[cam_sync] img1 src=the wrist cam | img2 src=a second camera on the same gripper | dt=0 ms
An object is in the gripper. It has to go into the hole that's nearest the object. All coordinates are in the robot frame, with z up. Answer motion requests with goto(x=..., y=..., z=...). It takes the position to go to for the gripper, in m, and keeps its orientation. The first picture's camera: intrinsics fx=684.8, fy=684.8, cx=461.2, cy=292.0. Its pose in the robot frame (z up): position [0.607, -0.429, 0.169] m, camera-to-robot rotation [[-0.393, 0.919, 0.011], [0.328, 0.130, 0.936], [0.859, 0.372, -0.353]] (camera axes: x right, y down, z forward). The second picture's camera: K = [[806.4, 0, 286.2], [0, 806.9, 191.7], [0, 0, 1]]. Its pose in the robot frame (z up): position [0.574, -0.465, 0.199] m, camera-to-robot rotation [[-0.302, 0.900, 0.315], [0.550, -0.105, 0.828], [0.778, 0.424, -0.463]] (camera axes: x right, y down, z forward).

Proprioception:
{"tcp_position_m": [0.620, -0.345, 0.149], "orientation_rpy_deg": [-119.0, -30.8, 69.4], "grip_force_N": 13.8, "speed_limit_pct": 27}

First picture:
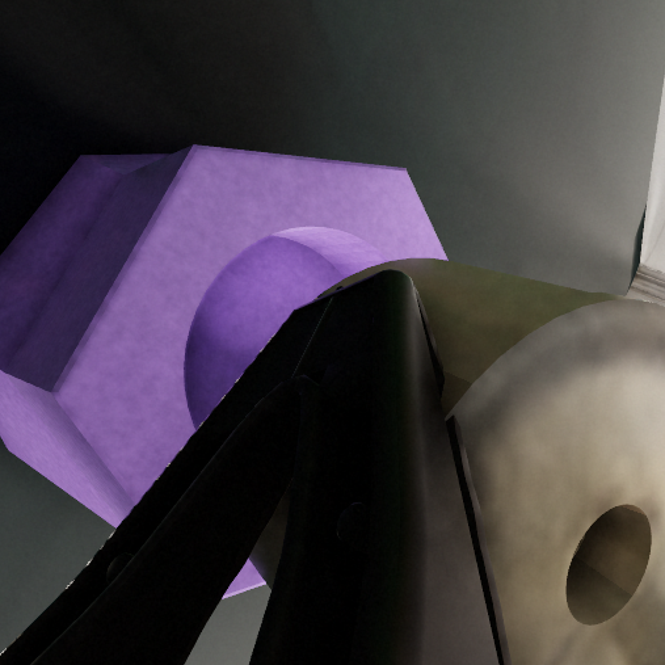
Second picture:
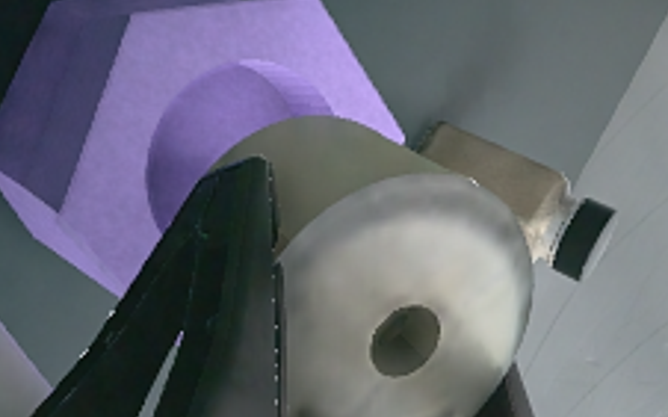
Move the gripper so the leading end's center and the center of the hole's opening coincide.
goto(x=0.622, y=-0.320, z=0.118)

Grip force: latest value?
13.8 N
